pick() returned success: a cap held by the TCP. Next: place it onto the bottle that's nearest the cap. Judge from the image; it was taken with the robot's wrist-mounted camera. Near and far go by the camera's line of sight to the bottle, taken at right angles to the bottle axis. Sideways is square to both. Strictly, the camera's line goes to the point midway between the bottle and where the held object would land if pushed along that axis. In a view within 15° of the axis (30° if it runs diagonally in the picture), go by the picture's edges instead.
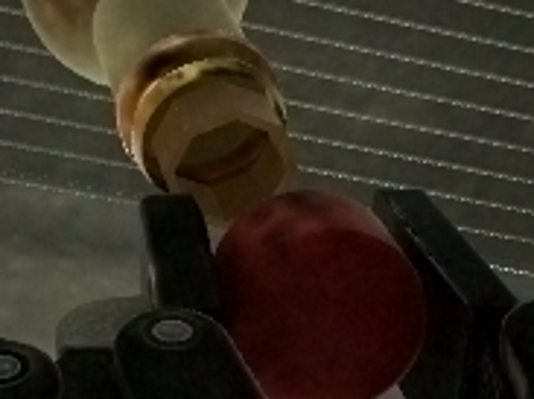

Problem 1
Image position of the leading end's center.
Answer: (302, 278)
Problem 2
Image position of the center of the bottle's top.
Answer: (230, 171)
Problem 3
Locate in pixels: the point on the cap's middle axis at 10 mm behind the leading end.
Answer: (321, 313)
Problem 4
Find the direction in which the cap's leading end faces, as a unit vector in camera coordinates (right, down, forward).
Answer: [0.00, -0.36, 0.93]
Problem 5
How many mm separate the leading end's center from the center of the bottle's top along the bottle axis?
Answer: 24 mm
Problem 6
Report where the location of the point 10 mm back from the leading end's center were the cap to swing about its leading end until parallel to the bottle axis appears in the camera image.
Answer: (325, 324)
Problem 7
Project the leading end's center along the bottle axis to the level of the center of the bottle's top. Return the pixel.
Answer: (255, 185)
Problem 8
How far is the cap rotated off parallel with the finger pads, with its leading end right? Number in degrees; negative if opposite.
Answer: -0.8
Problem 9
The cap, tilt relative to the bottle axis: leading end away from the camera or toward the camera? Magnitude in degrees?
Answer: 9.9° away
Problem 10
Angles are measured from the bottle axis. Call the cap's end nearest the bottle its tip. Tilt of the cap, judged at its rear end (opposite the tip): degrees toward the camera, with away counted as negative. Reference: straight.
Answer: 9.9°
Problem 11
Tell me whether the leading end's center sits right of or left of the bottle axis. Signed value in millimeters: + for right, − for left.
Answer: 2
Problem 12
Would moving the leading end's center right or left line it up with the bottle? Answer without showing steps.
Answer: Left
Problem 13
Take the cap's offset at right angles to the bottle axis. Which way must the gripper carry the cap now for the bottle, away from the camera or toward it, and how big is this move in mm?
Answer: Toward the camera, 4 mm.
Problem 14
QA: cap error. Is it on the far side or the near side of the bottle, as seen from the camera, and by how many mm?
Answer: Far side, 4 mm
